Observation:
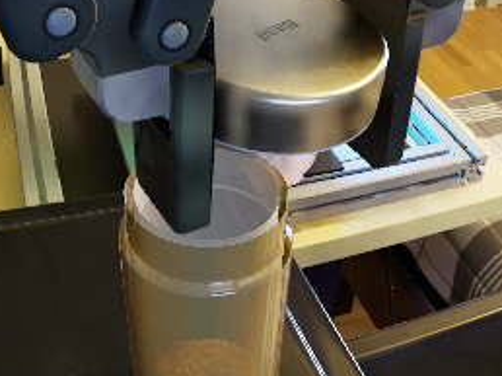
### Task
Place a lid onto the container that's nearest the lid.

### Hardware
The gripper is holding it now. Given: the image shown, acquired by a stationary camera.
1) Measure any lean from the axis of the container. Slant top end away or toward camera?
away
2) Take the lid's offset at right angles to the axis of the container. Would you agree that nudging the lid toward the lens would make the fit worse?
Yes
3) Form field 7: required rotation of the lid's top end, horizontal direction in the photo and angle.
Left, 2°
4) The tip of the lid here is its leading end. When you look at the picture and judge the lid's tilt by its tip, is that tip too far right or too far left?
The tip is too far left.
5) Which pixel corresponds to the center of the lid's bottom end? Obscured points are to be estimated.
[270, 86]
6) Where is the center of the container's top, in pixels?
[206, 226]
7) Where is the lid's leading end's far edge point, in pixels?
[270, 31]
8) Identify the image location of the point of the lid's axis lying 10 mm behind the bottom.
[275, 44]
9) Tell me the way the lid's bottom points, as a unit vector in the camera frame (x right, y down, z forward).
[-0.18, 0.82, 0.54]
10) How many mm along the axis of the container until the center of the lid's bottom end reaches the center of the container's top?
45 mm
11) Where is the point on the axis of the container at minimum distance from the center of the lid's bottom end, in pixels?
[209, 66]
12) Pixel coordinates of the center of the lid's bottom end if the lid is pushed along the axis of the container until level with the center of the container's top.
[258, 247]
